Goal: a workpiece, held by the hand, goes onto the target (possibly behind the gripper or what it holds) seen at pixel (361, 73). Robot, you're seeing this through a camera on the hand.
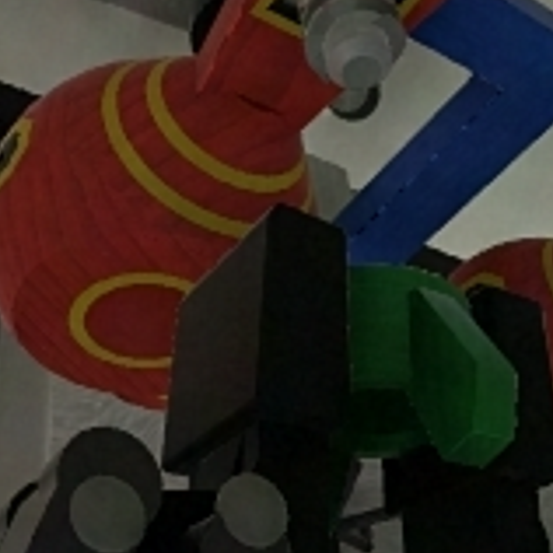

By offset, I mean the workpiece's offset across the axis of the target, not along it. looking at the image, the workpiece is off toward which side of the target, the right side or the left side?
the left side
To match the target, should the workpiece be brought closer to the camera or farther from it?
Closer
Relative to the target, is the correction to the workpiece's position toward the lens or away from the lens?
Toward the lens
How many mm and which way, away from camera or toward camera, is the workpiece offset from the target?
7.3 mm away from the camera.
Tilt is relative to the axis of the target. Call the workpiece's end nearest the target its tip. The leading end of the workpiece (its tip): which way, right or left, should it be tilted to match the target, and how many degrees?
Left, 7°
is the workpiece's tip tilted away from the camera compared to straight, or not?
no
